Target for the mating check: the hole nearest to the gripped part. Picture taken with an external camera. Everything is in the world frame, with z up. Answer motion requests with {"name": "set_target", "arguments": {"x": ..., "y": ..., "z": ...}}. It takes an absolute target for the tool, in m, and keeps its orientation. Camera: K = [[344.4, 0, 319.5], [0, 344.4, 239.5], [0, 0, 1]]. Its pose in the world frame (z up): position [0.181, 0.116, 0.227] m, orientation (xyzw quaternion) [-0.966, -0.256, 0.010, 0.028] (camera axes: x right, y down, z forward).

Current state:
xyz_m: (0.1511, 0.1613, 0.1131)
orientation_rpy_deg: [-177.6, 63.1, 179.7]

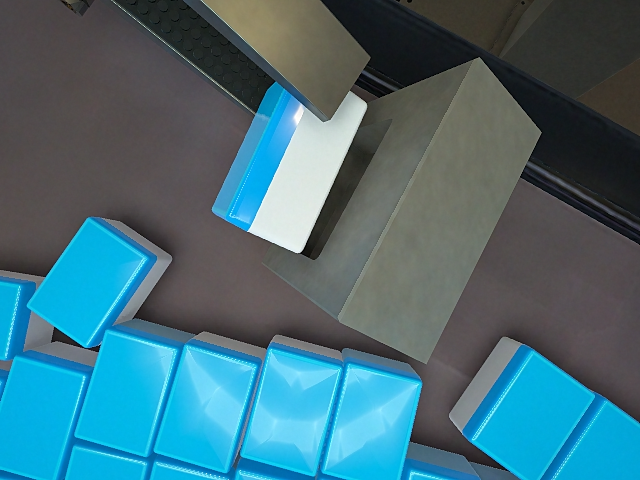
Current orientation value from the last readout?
[-177.6, 63.1, 179.7]
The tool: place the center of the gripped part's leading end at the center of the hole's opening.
{"name": "set_target", "arguments": {"x": 0.1570, "y": 0.1625, "z": 0.1085}}
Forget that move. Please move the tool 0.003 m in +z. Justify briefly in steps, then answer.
Now at (0.1511, 0.1613, 0.1131)
Move by (0.0000, 0.0000, 0.0030)
x: 0.1511 + 0.0000 = 0.1511
y: 0.1613 + 0.0000 = 0.1613
z: 0.1131 + 0.0030 = 0.1161
=> {"name": "set_target", "arguments": {"x": 0.1511, "y": 0.1613, "z": 0.1161}}
